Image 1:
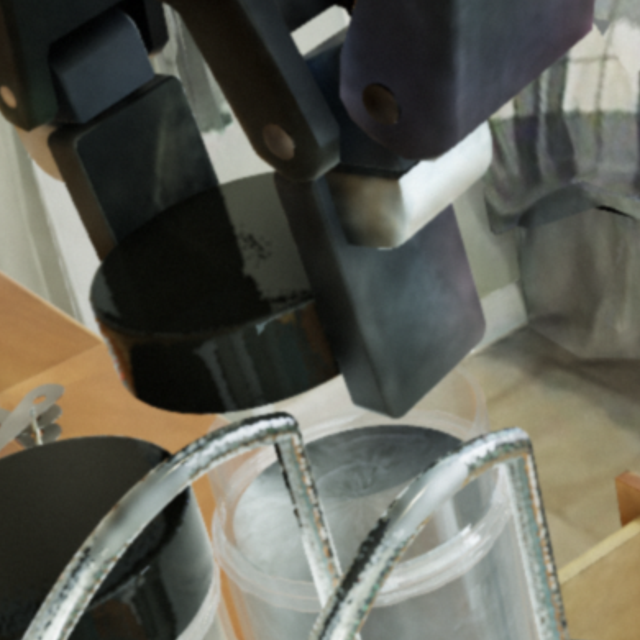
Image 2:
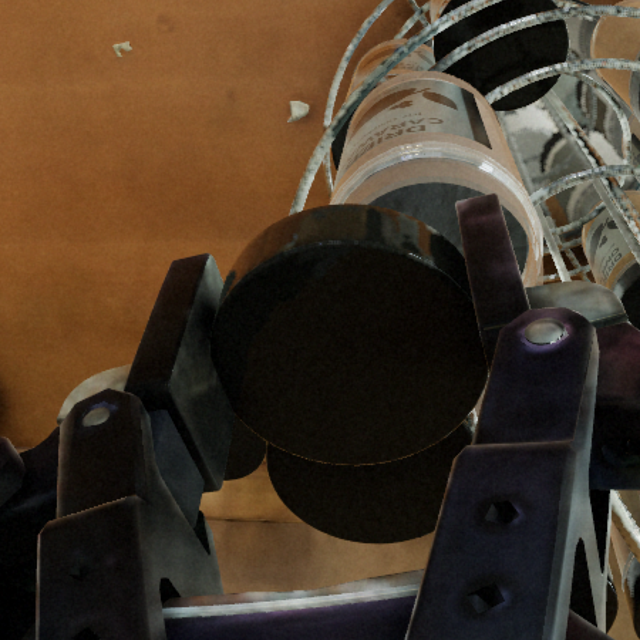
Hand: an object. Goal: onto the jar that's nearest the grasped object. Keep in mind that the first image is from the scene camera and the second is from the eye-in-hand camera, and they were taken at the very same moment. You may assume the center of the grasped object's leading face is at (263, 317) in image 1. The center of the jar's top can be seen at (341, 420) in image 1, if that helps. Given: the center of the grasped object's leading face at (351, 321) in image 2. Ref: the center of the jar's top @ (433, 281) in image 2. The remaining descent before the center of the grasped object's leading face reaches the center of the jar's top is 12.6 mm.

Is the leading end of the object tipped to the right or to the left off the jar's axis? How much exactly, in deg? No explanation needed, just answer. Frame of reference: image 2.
Left, 3 deg
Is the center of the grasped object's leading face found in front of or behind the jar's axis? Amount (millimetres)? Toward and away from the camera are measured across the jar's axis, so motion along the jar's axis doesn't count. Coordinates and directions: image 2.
Behind, 2.1 mm
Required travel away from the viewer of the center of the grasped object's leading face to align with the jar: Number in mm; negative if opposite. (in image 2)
-2.1
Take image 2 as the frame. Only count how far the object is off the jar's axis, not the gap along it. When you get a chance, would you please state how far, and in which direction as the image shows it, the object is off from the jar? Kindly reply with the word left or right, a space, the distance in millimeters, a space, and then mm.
left 13.9 mm
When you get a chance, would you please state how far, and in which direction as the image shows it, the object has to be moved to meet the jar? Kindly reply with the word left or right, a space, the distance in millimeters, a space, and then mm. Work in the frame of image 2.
right 13.9 mm
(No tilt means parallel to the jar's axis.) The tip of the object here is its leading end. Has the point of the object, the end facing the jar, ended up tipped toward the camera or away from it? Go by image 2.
Toward the camera
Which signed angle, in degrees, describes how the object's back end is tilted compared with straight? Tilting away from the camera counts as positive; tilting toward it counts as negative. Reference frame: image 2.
+5°
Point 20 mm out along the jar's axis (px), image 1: (310, 294)
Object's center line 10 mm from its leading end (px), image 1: (242, 259)
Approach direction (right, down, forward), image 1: [0.22, 0.90, 0.37]
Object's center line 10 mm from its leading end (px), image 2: (350, 356)
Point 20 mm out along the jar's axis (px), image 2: (436, 335)
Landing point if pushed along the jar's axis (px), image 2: (356, 287)
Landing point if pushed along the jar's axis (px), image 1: (282, 392)
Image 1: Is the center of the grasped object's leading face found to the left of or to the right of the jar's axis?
Left
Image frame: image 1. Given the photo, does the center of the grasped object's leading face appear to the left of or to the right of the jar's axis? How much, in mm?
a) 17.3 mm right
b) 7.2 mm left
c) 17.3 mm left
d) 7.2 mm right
b
